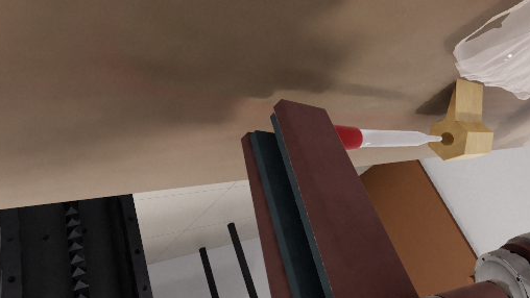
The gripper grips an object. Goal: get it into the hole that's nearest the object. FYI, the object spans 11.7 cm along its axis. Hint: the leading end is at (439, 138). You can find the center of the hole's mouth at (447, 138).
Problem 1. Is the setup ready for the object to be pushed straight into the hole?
Yes. It's lined up and straight, so slide it straight in.

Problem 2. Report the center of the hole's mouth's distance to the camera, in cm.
24.3 cm

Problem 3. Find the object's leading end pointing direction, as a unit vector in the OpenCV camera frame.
[0.68, 0.12, 0.72]

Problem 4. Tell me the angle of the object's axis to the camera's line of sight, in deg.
24°

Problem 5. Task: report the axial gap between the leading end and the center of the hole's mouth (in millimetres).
10.3 mm

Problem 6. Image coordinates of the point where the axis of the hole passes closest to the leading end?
(438, 138)

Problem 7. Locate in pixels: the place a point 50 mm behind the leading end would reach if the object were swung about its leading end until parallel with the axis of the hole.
(391, 138)

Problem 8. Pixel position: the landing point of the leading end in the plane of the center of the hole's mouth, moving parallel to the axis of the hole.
(447, 138)
